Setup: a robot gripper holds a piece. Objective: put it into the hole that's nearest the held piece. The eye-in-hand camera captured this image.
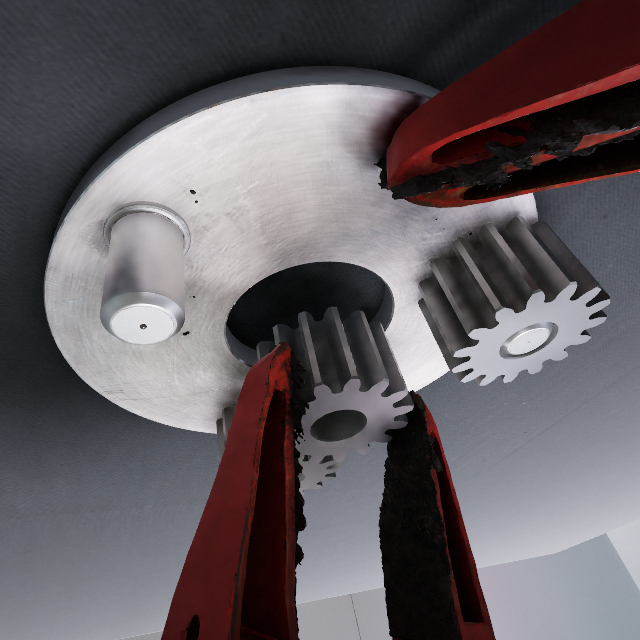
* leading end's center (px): (321, 355)
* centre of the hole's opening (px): (311, 326)
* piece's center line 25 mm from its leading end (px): (338, 425)
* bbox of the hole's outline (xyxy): [225, 262, 392, 374]
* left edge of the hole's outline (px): (229, 347)
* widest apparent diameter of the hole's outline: 170 px
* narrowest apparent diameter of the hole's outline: 105 px
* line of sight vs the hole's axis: 52°
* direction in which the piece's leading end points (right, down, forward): [-0.19, -0.70, 0.69]
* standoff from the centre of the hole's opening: 4.4 mm
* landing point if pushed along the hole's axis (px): (318, 344)
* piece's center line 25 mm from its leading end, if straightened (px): (340, 428)
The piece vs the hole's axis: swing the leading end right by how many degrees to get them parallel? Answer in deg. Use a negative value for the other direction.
-1
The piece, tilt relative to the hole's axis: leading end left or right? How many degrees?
right, 1°
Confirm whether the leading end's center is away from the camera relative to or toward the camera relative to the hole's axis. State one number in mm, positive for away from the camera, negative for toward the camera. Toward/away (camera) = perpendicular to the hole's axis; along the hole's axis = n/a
10.1
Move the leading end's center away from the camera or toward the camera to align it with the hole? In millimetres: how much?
toward, 10.1 mm
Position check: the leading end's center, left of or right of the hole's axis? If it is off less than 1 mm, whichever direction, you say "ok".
ok
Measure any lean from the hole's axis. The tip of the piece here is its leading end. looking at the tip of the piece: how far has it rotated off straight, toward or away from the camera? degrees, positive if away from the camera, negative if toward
+5°
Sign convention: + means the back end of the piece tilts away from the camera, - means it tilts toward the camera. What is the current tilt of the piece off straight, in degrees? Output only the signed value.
-5
